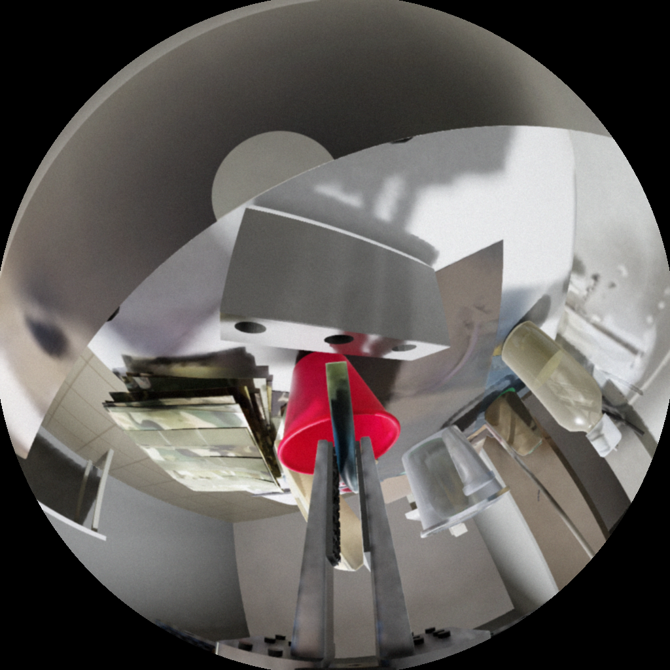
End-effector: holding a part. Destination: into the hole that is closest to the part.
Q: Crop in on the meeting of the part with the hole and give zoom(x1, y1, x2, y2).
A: zoom(270, 310, 410, 450)
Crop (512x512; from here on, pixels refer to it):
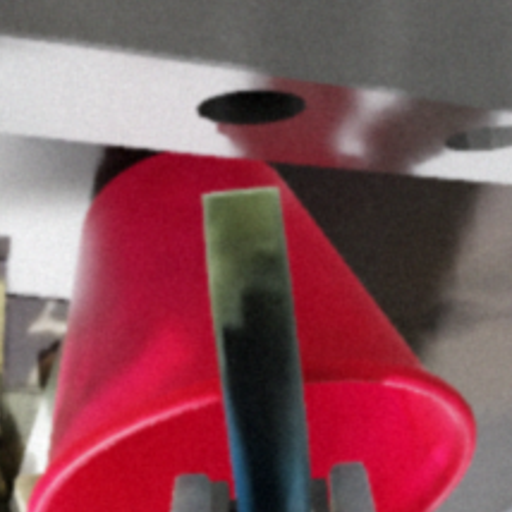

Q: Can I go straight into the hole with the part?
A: No. Tilt the part's tail end 5° to the left and 17° nearer to the camera, pivoting on its leading end. Move the part 1.5 mm to the right and 5.2 mm nearer to the camera. Then push it straight in.
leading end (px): (240, 191)
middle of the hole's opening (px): (251, 108)
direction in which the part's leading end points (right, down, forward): [-0.11, -0.99, 0.04]
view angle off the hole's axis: 72°
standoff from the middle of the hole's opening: 8.6 mm
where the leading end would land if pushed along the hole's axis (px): (238, 122)
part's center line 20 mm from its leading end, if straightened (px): (244, 360)
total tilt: 18°
